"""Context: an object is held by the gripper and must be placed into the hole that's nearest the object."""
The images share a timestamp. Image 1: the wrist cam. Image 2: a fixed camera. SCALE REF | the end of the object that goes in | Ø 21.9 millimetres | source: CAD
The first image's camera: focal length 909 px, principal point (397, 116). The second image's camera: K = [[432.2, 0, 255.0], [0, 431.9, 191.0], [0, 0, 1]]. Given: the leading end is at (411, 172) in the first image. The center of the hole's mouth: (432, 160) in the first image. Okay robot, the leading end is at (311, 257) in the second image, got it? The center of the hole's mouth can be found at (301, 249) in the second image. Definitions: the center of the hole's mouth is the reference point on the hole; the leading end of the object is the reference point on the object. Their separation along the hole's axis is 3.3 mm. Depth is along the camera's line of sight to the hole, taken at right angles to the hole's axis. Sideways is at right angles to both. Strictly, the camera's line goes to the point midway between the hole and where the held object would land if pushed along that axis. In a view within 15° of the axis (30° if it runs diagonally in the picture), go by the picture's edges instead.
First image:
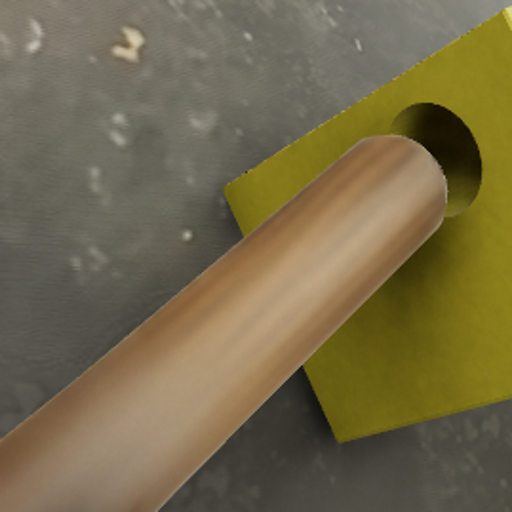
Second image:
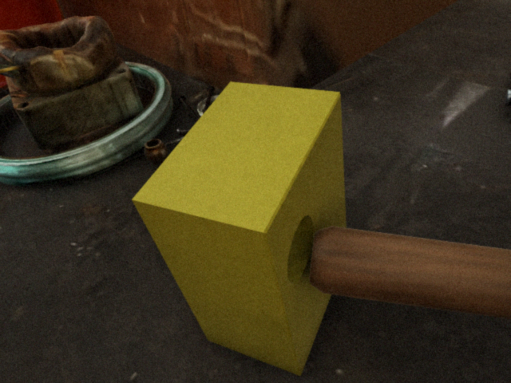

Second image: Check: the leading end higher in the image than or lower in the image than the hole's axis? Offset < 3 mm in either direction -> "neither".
neither
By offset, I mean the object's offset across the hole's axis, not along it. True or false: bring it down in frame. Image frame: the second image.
False
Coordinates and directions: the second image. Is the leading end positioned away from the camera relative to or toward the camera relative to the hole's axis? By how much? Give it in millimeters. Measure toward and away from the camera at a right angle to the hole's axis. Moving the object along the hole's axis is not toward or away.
Away, 3 mm
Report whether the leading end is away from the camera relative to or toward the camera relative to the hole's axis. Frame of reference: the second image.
Away
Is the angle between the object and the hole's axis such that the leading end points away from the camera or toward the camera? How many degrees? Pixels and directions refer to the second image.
Toward, 15 deg
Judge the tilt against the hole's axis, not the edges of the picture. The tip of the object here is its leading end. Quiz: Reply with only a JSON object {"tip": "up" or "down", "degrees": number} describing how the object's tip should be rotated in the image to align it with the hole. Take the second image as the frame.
{"tip": "up", "degrees": 7}
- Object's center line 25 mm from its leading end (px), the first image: (328, 248)
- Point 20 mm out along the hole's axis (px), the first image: (365, 189)
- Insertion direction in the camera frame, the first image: [0.61, -0.21, 0.76]
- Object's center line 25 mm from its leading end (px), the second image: (389, 267)
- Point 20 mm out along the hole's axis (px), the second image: (361, 265)
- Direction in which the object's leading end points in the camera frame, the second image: [-0.98, -0.12, 0.14]
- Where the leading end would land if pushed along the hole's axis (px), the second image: (302, 254)
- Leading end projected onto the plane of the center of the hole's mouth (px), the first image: (421, 168)
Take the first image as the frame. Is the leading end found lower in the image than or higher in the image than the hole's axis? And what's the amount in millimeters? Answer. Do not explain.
Lower, 1 mm
